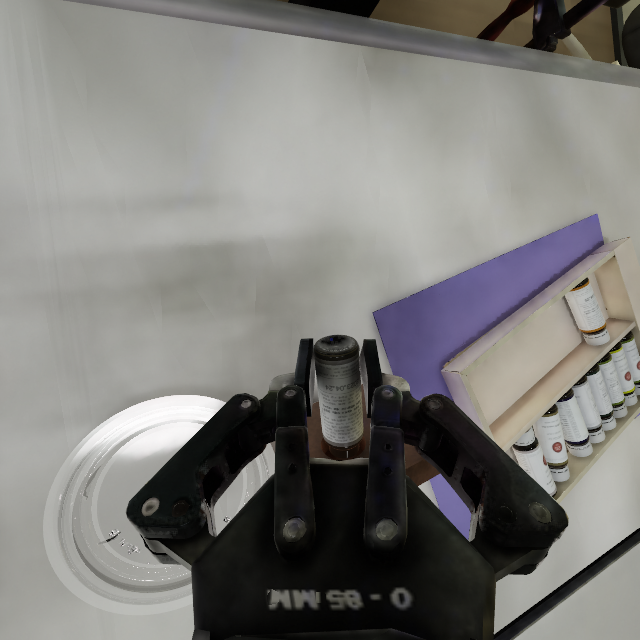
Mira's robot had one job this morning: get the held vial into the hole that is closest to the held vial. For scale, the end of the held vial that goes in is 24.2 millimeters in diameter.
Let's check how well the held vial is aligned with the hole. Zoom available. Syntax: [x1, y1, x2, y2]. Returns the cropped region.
[210, 280, 460, 530]
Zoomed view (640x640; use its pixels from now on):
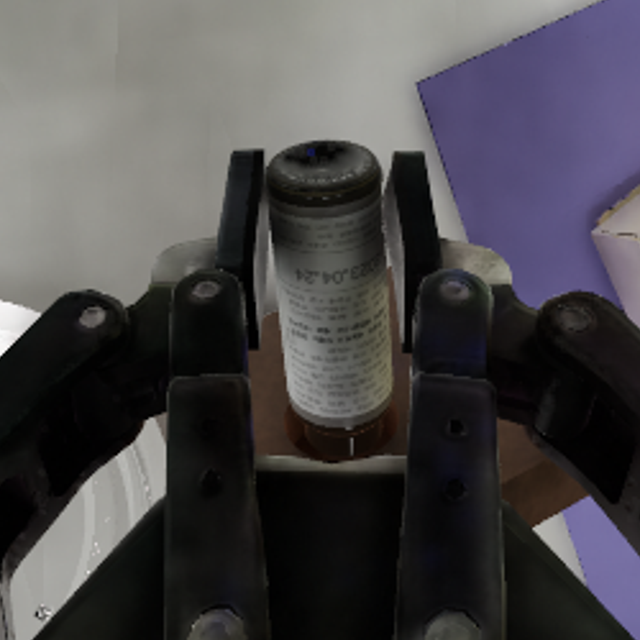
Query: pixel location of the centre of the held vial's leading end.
(343, 427)
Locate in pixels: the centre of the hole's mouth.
(340, 417)
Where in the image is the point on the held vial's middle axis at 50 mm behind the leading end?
(328, 245)
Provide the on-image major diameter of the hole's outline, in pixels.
115 px
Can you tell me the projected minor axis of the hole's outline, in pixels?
83 px
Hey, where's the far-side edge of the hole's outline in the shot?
(337, 378)
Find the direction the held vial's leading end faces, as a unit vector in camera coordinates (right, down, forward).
[0.09, 0.92, 0.38]
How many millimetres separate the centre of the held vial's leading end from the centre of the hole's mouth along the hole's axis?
3.8 mm
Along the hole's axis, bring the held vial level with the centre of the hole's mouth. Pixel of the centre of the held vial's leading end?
(344, 440)
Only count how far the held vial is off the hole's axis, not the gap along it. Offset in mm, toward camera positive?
7.6 mm
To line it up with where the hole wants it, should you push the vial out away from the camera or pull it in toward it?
Push out
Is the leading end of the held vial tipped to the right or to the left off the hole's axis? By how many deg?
0 degrees
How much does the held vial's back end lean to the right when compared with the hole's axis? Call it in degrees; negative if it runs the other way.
0
